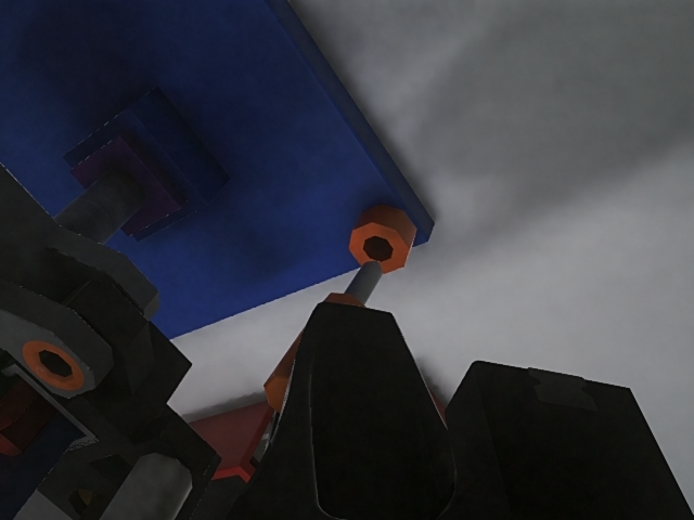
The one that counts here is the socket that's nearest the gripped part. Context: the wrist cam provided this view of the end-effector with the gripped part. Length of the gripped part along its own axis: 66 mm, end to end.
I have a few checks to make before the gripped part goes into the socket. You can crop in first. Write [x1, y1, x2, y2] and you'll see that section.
[290, 200, 450, 360]
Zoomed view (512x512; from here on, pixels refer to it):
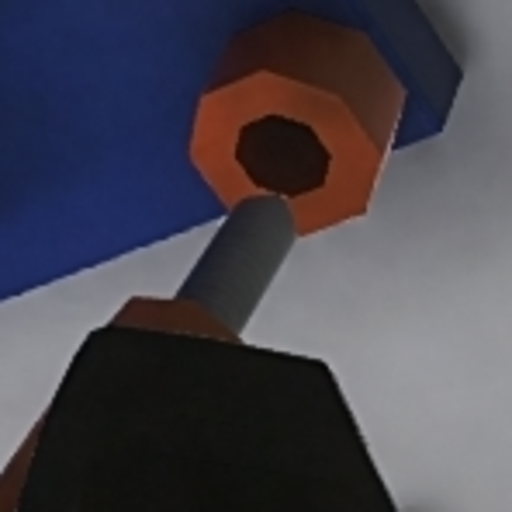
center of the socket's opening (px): (282, 156)
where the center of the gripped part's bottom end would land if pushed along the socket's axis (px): (308, 132)
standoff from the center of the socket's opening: 13 mm

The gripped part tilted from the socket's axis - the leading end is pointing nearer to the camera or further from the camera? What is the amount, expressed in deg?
6.0° further

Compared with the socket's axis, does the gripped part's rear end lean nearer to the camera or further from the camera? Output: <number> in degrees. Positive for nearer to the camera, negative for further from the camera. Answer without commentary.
6.0
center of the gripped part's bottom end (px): (275, 207)

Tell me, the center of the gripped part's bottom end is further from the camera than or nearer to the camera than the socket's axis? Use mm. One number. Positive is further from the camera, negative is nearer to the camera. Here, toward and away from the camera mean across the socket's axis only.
-4

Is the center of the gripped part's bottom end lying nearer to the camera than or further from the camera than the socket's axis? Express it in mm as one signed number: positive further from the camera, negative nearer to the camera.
-4
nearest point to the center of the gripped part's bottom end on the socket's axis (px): (248, 231)

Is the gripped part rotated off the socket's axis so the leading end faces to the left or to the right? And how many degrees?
4.6° right

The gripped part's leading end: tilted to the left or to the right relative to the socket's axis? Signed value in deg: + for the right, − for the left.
4.6
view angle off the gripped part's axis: 35.2°
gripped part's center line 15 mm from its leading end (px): (225, 286)
